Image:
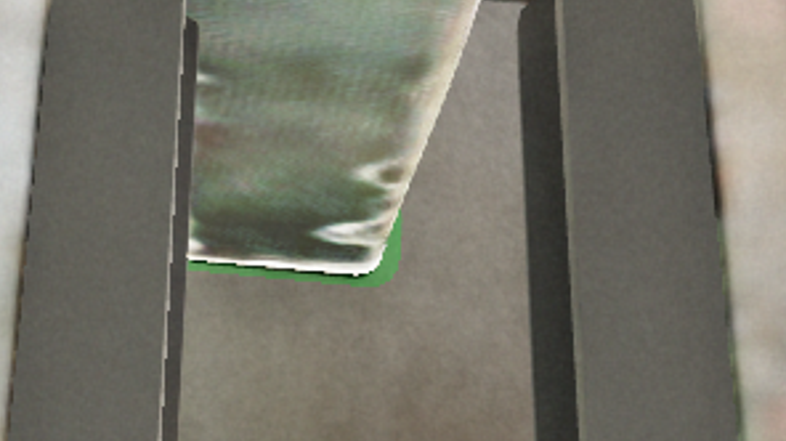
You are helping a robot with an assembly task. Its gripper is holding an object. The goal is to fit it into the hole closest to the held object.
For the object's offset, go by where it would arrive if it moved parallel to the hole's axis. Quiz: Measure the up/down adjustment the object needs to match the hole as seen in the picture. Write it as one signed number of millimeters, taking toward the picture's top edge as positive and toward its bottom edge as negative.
+6.9 mm
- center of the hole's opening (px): (279, 228)
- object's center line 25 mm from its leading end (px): (285, 167)
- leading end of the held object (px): (276, 234)
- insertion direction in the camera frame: [-0.01, 0.29, 0.96]

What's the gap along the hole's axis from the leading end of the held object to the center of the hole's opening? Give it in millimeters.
Hard to tell from nearly end-on: about 20 to 44 mm. A side view would settle it.
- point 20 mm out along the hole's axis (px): (284, 181)
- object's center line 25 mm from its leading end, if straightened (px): (282, 167)
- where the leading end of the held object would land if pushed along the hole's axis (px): (271, 287)

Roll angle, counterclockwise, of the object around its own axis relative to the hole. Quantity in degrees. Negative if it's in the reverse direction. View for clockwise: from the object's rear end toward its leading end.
0.6

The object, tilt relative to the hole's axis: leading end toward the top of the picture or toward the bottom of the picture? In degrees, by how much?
0.1 degrees up
